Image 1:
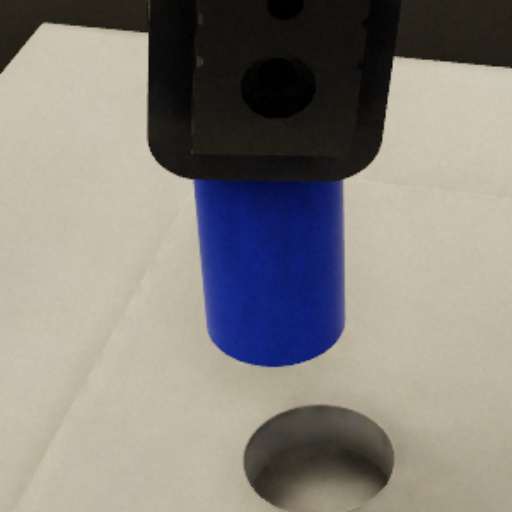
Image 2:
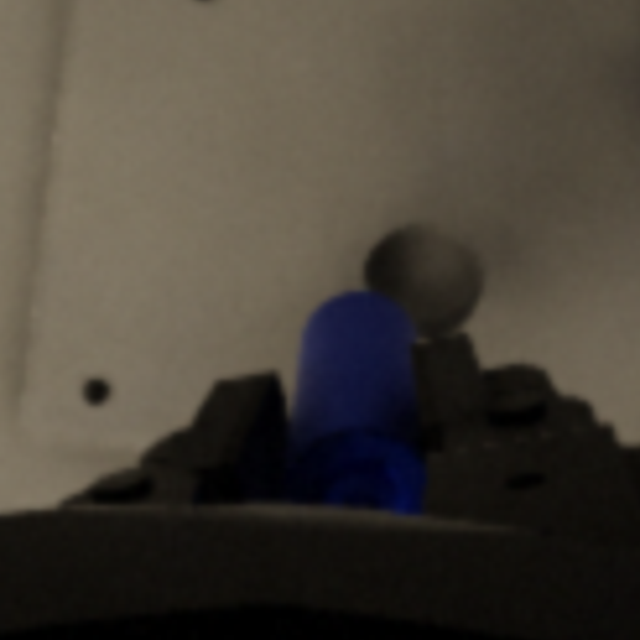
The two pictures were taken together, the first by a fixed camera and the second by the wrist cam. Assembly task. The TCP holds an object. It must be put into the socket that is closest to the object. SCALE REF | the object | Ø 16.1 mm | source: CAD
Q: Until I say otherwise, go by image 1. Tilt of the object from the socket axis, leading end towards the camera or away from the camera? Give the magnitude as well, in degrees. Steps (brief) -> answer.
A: If it were straight, the object would be seen about 49° from end-on
It's seen about 49° from end-on
Its back end leans 49 - 49 = 0°
So: 0 deg
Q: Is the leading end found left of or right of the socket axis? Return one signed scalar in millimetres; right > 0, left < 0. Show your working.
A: Leading end at (276, 322), socket at (318, 457)
Gap along the axis ≈ 12.3 mm
Pushed straight in, it lands at (281, 399)
Its miss has a component of 33.7 px left
Scale that way ≈ 8.47 px/mm
Offset = 33.7 / 8.47 = 4.0 mm
So: -4.0
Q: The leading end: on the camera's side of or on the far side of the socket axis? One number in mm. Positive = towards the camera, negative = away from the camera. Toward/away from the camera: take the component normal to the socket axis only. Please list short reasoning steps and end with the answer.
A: Image 1: leading end at (276, 322), socket at (318, 457)
Image 2: leading end at (359, 347), socket at (422, 282)
Let g be the gap along the axis, d the offset away from image 1's camera, and s the offset to the right in image 1
s ≈ -4.0 mm
In image 1 it looks 15.6 mm out along the axis: 0.69 g + 0.72 d + 0.01 s = 15.6
In image 2 it looks -9.8 mm across the axis (right is positive): -1.0 d - 0.01 s = -9.8
Solving: g = 12.4 mm, d = 9.8 mm
So: -9.8
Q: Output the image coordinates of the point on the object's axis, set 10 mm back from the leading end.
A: (272, 254)
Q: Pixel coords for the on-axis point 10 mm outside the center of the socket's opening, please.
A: (315, 394)
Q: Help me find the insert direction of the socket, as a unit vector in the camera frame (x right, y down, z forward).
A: [0.06, 0.80, 0.60]
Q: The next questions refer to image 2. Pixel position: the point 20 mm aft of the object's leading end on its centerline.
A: (359, 400)
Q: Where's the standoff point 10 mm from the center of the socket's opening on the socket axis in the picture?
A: (426, 303)
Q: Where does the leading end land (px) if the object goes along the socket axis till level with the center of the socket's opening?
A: (359, 318)
